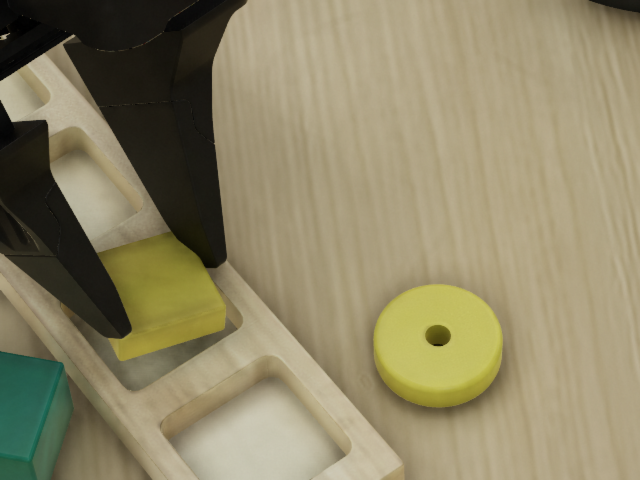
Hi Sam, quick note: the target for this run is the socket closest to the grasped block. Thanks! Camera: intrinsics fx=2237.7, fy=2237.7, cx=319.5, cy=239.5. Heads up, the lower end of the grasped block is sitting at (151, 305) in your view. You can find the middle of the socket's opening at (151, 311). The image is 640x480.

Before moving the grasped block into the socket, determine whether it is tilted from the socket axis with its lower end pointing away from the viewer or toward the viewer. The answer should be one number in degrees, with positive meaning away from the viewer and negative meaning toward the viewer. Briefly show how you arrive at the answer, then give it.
If it were straight, the grasped block would be seen about 34° from end-on
It's seen about 39° from end-on
Its top leans 39 - 34 = 5° away from the viewer, so its lower end points toward the viewer
Final answer: -5

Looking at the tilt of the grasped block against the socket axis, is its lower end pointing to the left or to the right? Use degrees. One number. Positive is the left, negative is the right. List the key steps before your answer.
Lower end at (151, 305)
10 mm back along its center line: (152, 283)
If it were straight, that would be at (148, 286)
The difference has a component of 4.4 px to the right
At about 3.62 px/mm, that's 4.4 / 3.62 = 1.2 mm
Its top leans asin(1.2 / 10) = 7° that way, so its lower end points to the left
Final answer: +7

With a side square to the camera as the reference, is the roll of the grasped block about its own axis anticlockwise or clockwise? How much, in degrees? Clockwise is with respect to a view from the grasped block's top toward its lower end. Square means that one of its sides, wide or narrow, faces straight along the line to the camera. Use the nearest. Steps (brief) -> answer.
Across its lower end, its midline runs from (98, 322) to (204, 290)
Square to the camera, that would run from (95, 304) to (208, 307)
So it's rolled about 23° anticlockwise
Final answer: anticlockwise, 23 deg

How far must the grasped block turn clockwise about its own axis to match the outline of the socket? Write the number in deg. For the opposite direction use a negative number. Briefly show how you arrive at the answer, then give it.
Across its lower end, its midline runs from (98, 322) to (204, 290)
Matched to the socket, that would run from (104, 330) to (198, 282)
So it's rolled about 12° clockwise
Final answer: -12

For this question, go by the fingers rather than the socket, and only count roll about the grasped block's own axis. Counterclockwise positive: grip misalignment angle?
-22°
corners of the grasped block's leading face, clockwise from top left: (78, 281), (182, 250), (226, 330), (119, 363)
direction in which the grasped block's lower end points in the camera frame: [-0.07, 0.65, 0.75]
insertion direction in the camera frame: [0.03, 0.57, 0.82]
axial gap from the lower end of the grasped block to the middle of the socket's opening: 3.6 mm
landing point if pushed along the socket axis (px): (153, 312)
